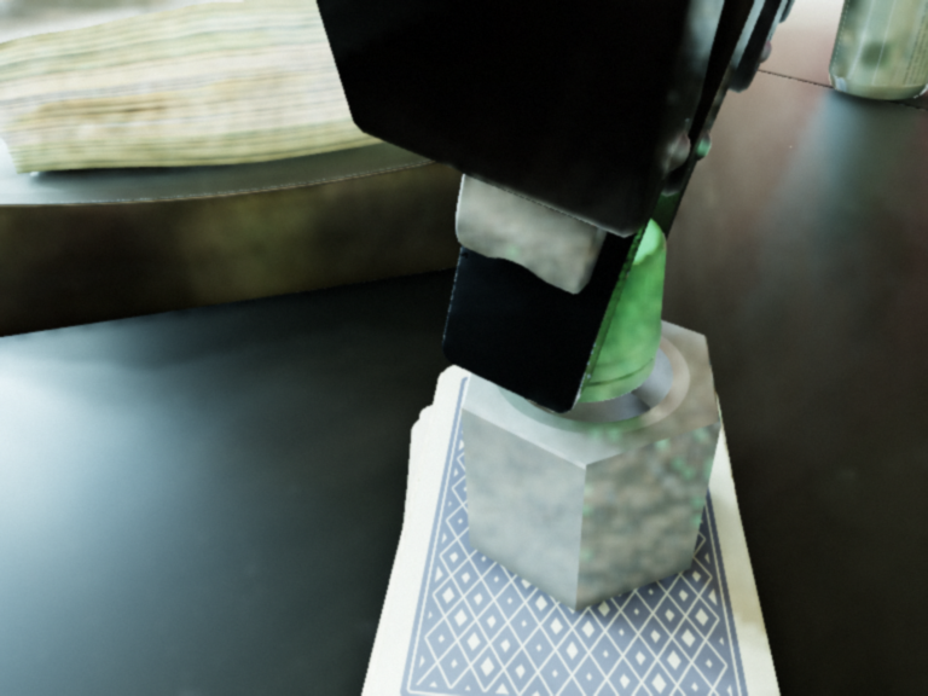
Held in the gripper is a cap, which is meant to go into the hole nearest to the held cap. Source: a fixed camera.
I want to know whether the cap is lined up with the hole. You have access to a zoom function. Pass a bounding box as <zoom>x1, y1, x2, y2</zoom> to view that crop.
<zoom>420, 140, 790, 510</zoom>
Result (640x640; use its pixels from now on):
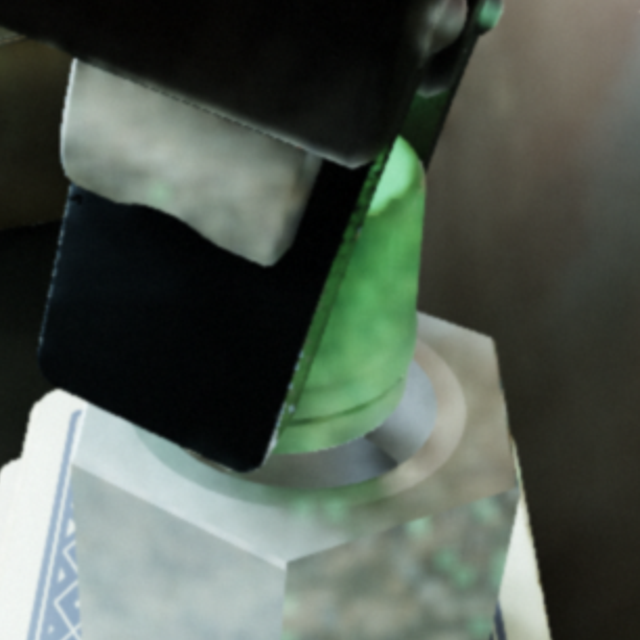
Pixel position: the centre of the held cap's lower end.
(272, 372)
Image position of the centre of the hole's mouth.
(292, 394)
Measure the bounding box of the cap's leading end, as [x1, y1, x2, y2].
[142, 301, 406, 456]
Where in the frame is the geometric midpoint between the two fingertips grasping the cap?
(226, 319)
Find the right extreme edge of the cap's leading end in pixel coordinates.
(407, 377)
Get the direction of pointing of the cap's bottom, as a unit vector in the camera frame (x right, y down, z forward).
[0.07, 0.81, 0.58]
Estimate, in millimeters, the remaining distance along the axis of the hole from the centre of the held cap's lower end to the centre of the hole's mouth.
1.3 mm
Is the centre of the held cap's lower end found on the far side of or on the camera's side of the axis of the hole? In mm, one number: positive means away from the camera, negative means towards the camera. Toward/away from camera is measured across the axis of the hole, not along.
1.5
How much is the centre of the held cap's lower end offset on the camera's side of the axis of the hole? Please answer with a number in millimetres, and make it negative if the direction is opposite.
-1.5
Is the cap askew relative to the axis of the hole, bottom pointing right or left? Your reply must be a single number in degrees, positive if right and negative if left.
2
